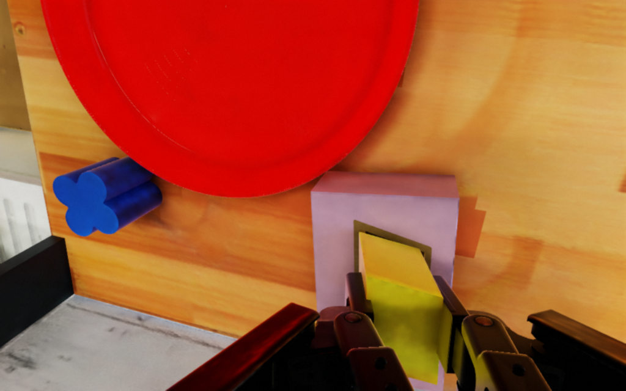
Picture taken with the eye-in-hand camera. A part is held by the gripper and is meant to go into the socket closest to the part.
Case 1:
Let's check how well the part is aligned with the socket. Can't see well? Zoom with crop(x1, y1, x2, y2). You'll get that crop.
crop(270, 160, 490, 380)
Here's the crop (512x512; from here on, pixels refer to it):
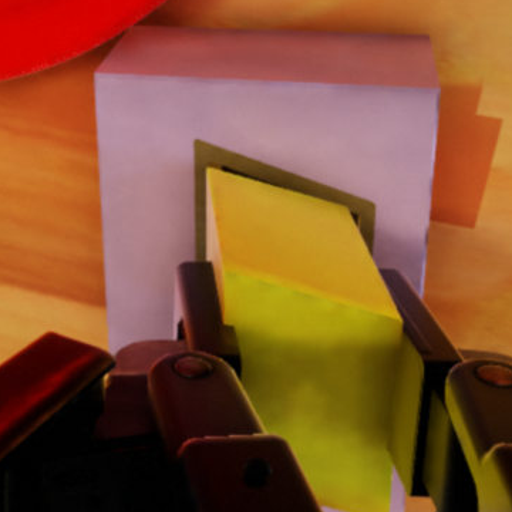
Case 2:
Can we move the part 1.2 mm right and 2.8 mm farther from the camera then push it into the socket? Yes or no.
No. Tilt the part's rear end 12 degrees left and 4 degrees farther from the camera, pivoting on its leading end. Then make that move, and slide it straight in.
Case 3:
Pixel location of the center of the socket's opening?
(281, 277)
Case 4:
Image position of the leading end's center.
(275, 275)
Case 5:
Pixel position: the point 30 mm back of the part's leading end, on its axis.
(300, 366)
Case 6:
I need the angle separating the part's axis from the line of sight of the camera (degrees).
31 degrees
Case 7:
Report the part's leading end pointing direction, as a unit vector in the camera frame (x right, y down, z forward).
[0.04, -0.31, 0.95]
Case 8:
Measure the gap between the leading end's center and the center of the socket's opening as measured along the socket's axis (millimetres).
4.0 mm
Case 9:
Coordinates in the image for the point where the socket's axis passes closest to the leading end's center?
(279, 288)
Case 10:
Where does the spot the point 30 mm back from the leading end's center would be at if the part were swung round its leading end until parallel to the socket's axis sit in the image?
(259, 370)
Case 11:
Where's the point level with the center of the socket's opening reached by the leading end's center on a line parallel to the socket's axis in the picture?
(277, 264)
